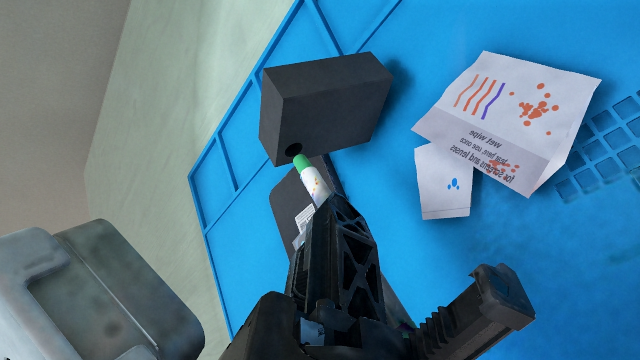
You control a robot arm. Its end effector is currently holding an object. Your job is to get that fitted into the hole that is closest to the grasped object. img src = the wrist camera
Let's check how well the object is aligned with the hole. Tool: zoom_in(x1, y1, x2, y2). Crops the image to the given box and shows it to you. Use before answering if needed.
zoom_in(250, 110, 350, 210)
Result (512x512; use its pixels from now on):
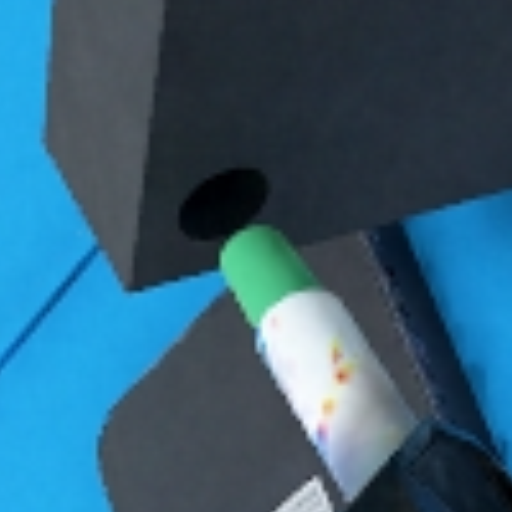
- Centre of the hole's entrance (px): (224,204)
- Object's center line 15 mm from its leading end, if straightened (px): (315,356)
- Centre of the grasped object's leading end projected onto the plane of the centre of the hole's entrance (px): (212,187)
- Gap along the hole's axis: 9 mm
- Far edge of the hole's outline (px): (239,229)
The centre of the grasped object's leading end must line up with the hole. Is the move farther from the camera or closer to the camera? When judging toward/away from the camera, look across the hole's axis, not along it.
Farther
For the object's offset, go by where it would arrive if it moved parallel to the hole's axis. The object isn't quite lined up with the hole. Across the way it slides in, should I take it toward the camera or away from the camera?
away
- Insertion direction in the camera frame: [-0.46, -0.73, 0.50]
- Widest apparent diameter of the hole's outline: 100 px
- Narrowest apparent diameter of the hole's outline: 59 px
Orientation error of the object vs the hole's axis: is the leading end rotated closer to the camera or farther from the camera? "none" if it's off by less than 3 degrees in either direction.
Farther
